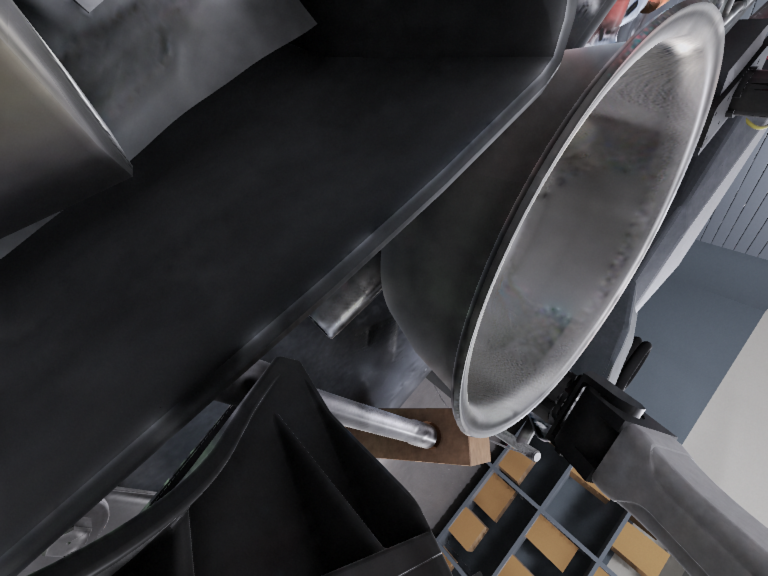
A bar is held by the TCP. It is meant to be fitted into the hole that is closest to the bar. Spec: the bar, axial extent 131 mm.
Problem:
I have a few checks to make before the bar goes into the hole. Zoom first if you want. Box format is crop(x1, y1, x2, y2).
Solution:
crop(350, 370, 460, 480)
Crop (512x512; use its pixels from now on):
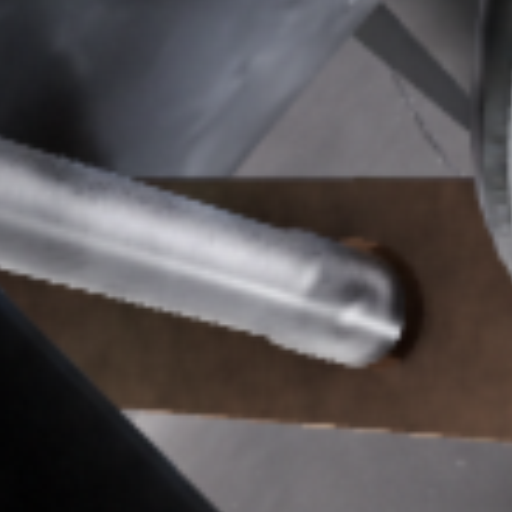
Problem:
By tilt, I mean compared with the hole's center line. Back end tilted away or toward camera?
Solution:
away
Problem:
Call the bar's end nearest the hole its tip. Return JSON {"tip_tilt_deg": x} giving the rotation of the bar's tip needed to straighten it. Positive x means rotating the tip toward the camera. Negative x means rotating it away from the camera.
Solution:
{"tip_tilt_deg": -7}
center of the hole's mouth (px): (365, 300)
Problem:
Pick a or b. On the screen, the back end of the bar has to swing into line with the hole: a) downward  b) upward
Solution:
a
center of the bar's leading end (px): (357, 304)
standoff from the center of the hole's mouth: 3 mm
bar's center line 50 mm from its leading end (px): (81, 220)
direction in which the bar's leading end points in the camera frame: [0.65, 0.44, 0.62]
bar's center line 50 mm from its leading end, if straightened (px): (123, 315)
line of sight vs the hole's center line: 27 degrees
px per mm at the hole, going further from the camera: 7.2
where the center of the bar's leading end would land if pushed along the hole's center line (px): (368, 304)
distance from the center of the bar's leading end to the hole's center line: 1 mm
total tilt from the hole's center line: 13 degrees
